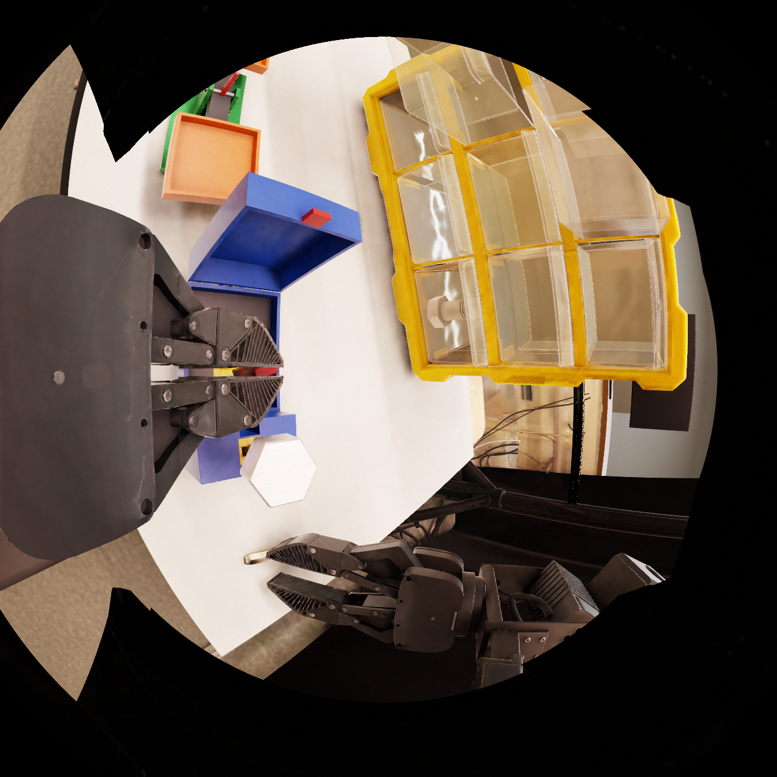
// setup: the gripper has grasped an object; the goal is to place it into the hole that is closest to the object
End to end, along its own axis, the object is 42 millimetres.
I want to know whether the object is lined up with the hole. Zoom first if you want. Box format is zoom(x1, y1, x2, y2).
zoom(190, 320, 290, 420)
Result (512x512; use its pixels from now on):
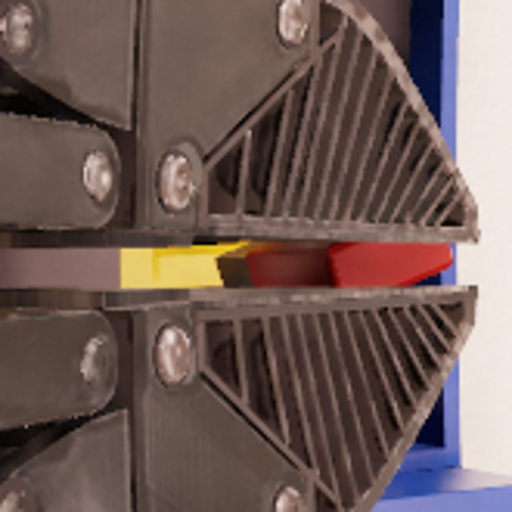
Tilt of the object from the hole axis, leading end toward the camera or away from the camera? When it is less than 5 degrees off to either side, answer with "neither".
neither
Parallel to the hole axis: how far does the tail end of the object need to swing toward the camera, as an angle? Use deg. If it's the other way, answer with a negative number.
-1.3
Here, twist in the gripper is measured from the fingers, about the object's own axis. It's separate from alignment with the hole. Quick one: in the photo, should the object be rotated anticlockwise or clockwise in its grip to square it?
It should be rotated clockwise in its grip.
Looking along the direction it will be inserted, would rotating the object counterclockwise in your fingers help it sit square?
No
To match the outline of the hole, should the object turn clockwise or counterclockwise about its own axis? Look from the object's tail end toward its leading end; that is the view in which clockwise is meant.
Clockwise
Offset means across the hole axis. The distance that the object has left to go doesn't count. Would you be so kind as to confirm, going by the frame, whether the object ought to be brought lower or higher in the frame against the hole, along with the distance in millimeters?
Higher, 4.8 mm
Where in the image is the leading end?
(254, 257)
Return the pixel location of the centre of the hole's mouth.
(202, 224)
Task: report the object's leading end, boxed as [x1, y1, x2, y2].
[212, 227, 294, 288]
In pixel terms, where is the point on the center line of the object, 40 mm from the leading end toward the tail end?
(386, 258)
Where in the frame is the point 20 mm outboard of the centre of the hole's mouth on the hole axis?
(257, 221)
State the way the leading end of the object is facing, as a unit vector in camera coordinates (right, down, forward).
[-0.75, -0.05, 0.66]
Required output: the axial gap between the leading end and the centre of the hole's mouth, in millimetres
18.8 mm
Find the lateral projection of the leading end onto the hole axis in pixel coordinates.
(253, 221)
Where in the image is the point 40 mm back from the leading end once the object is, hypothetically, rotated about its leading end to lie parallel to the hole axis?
(393, 256)
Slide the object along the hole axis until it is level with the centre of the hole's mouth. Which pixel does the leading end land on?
(202, 258)
